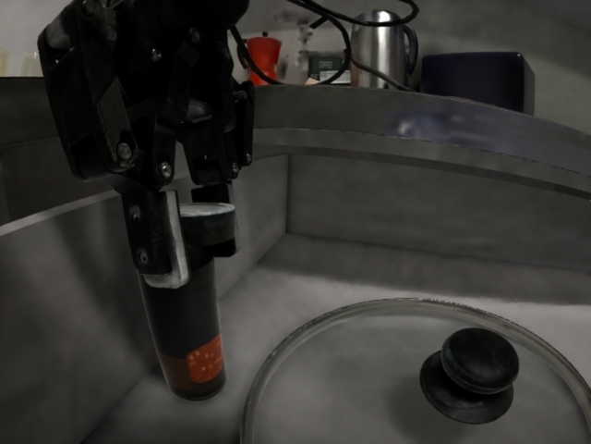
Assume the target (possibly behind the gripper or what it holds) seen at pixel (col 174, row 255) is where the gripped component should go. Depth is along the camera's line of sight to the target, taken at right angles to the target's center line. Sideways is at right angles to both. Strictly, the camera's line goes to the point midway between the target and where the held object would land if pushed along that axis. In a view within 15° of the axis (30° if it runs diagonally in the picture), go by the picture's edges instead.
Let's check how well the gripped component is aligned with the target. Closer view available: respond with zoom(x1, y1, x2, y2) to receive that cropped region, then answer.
zoom(110, 140, 330, 360)
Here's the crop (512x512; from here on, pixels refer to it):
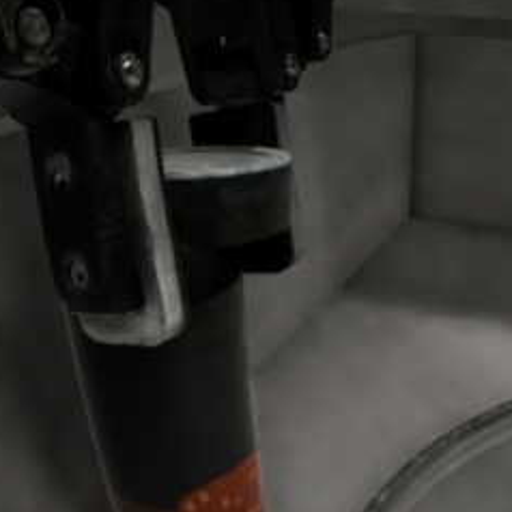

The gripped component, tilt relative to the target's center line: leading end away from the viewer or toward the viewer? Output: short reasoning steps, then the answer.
If it were straight, the gripped component would be seen about 70° from end-on
It's seen about 78° from end-on
Its tail end leans 78 - 70 = 8° away from the viewer, so its leading end points toward the viewer
=> toward

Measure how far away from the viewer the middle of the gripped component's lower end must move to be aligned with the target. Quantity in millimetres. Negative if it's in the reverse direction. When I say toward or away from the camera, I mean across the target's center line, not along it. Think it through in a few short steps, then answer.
Leading end at (191, 224), target at (150, 269)
Gap along the axis ≈ 12.7 mm
Pushed straight on, it lands at (197, 282)
Its miss has a component of 17.8 px toward the viewer
Scale that way ≈ 2.01 px/mm
Offset = 17.8 / 2.01 = 8.9 mm
=> 8.9

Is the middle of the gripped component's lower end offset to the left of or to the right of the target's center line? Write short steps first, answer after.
Leading end at (191, 224), target at (150, 269)
Gap along the axis ≈ 12.7 mm
Pushed straight on, it lands at (197, 282)
Its miss has a component of 45.3 px to the right
Scale that way ≈ 4.72 px/mm
Offset = 45.3 / 4.72 = 9.6 mm
=> right

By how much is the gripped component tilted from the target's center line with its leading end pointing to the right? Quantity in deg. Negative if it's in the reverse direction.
-1

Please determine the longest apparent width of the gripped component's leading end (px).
202 px

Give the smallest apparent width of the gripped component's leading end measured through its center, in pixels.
45 px

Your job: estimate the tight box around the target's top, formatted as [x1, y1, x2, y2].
[60, 234, 241, 314]

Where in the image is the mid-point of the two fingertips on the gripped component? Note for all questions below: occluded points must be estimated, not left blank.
(204, 306)

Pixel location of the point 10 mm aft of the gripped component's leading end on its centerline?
(188, 173)

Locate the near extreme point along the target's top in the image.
(151, 313)

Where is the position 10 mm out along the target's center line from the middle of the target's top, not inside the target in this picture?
(145, 225)

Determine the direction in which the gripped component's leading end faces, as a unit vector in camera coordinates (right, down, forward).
[-0.01, 0.98, 0.18]

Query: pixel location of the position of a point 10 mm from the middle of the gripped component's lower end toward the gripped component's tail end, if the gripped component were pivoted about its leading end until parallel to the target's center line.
(188, 174)
